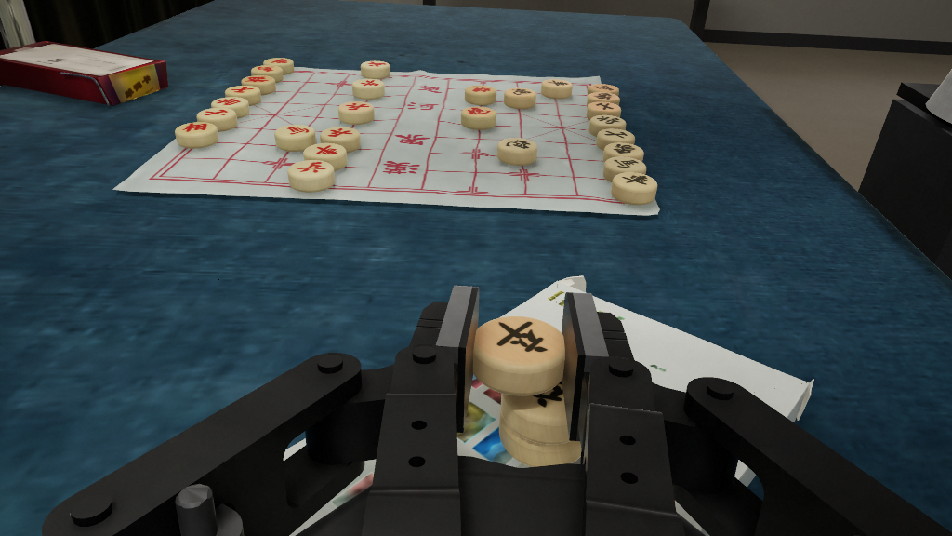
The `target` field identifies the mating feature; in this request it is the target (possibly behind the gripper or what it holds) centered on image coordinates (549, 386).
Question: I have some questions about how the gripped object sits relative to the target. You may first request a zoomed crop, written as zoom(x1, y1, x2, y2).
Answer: zoom(430, 226, 740, 536)
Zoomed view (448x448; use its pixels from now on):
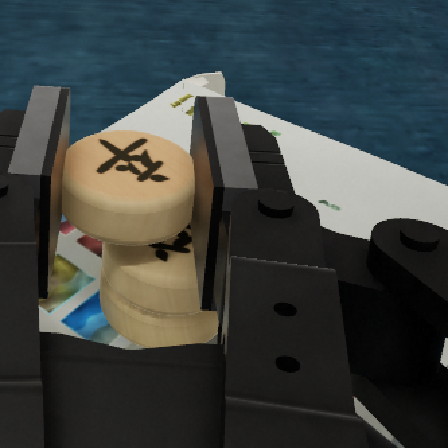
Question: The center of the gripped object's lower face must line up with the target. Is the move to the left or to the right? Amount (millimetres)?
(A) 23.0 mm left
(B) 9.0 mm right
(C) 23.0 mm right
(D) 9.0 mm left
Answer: B
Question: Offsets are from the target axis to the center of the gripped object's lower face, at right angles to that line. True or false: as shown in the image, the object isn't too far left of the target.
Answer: False
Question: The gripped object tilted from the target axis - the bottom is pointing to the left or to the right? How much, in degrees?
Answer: 1 deg right
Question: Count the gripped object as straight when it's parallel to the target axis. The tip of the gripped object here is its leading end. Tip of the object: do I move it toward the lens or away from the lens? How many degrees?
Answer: Away from the lens, 5°
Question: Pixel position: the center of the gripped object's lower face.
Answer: (126, 206)
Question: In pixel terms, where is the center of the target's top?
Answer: (172, 231)
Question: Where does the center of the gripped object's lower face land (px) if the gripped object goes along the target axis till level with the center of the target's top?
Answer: (124, 226)
